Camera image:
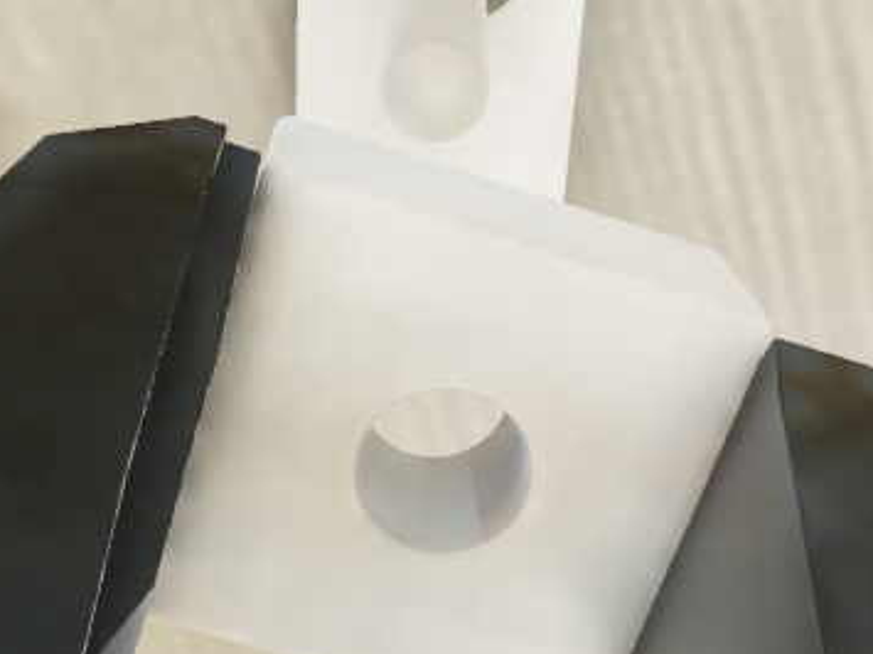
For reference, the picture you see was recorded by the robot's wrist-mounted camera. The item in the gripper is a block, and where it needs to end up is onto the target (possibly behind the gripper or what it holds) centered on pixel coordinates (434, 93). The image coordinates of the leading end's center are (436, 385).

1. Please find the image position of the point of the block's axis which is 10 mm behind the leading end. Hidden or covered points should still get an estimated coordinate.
(442, 442)
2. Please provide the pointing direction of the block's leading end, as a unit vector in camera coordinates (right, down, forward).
[-0.05, -0.35, 0.94]
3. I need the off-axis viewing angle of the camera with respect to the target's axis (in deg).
22
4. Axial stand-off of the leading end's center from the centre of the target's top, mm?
34 mm
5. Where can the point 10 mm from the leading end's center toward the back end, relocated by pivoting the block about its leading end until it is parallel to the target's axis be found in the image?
(433, 472)
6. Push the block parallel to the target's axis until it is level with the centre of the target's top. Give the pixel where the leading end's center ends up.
(441, 172)
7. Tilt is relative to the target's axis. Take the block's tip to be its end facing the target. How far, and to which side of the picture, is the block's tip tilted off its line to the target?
3° to the left
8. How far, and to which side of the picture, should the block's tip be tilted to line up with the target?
3° to the right
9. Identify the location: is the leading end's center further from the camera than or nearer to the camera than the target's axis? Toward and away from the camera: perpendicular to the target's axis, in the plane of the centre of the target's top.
further
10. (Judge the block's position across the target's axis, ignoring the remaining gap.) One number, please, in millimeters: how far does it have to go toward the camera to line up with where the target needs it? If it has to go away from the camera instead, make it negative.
+7 mm
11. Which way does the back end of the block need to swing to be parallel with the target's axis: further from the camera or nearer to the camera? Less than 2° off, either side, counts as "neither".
further
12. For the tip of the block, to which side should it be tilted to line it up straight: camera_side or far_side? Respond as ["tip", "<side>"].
["tip", "camera_side"]
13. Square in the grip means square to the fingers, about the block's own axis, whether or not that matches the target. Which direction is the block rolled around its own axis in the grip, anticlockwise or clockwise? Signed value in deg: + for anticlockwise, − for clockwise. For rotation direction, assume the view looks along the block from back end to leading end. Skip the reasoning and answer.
0
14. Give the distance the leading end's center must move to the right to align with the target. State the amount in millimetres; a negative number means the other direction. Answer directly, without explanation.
-1
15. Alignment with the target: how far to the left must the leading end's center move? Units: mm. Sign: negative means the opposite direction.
1
